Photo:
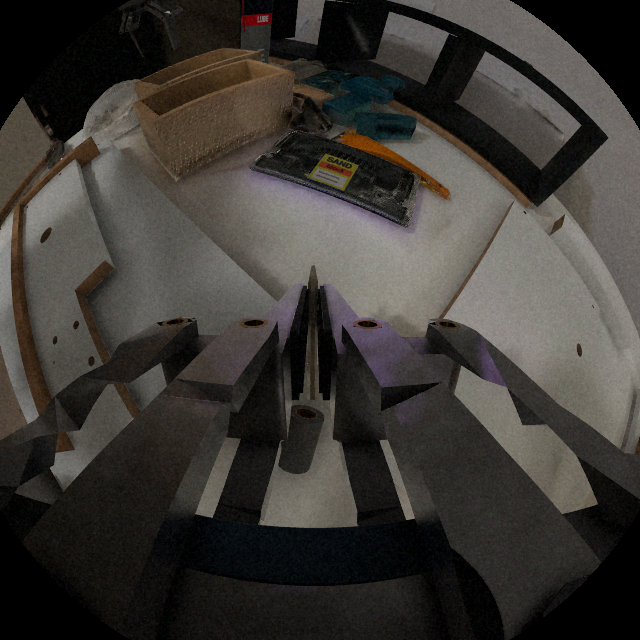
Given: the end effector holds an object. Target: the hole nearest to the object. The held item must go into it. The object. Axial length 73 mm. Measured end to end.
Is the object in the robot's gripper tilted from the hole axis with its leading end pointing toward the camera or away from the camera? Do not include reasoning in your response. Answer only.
Away
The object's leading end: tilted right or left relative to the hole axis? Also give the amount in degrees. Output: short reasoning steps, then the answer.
Leading end at (312, 398)
50 mm back along its center line: (312, 309)
If it were straight, that would be at (334, 311)
The difference has a component of 21.1 px left
At about 1.9 px/mm, that's 21.1 / 1.9 = 11.1 mm
Its rear end leans asin(11.1 / 50) = 13° that way, so its leading end points right
Answer: 13° right
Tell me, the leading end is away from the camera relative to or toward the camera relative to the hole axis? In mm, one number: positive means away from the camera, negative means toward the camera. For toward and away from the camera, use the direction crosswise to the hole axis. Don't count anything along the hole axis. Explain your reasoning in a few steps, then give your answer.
Leading end at (312, 398), hole at (306, 413)
Gap along the axis ≈ 10.7 mm
Pushed straight in, it lands at (308, 414)
Its miss has a component of 0.5 px toward the camera
Scale that way ≈ 0.75 px/mm
Offset = 0.5 / 0.75 = 0.7 mm
Answer: -0.7
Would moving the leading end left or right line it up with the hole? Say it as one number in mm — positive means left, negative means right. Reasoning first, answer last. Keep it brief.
Leading end at (312, 398), hole at (306, 413)
Gap along the axis ≈ 10.7 mm
Pushed straight in, it lands at (308, 414)
Its miss has a component of 2.2 px right
Scale that way ≈ 1.73 px/mm
Offset = 2.2 / 1.73 = 1.3 mm
Answer: 1.3
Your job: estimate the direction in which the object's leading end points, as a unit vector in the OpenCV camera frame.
[-0.01, 0.99, 0.11]
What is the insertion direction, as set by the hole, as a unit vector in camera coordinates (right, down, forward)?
[-0.23, 0.97, 0.09]
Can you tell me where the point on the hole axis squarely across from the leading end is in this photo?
(310, 397)
